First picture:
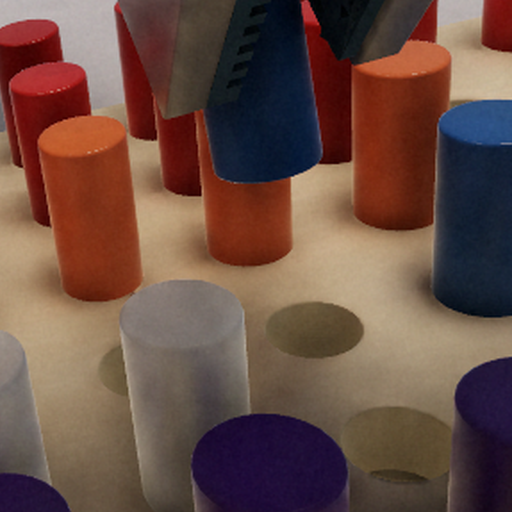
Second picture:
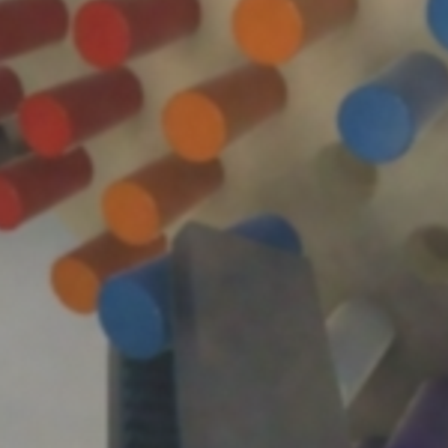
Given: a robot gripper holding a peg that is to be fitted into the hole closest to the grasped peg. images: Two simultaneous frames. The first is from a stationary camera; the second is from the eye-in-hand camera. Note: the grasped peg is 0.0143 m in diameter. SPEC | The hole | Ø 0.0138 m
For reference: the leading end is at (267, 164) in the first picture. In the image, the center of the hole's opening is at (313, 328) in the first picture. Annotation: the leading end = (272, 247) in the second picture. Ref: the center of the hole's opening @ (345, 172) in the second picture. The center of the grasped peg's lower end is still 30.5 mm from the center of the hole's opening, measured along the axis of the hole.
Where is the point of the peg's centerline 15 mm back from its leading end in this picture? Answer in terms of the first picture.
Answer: (250, 61)
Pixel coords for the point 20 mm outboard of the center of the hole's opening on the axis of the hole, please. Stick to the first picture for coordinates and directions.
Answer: (310, 217)
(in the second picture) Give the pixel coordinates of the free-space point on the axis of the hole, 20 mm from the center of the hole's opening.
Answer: (309, 205)
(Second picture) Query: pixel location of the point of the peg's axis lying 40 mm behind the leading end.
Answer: (129, 318)
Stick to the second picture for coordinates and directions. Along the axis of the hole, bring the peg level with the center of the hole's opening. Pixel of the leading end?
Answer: (331, 192)
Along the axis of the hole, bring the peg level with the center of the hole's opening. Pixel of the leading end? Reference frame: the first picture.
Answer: (276, 339)
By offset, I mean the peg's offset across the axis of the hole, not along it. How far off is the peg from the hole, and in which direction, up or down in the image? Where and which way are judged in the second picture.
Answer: 5 mm down
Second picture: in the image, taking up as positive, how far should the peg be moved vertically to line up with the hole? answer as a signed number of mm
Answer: +5 mm
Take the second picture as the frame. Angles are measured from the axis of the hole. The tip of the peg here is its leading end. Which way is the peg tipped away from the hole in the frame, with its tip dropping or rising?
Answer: dropping
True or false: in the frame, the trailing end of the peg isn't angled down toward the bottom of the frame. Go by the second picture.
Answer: True
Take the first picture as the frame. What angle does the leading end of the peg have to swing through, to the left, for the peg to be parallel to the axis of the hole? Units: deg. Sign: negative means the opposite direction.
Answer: +6
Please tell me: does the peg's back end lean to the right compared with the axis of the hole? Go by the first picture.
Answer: no
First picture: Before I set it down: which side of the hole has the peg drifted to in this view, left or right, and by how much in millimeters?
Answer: Left, 5 millimeters
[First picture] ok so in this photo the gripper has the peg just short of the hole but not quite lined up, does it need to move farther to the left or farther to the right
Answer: farther to the right
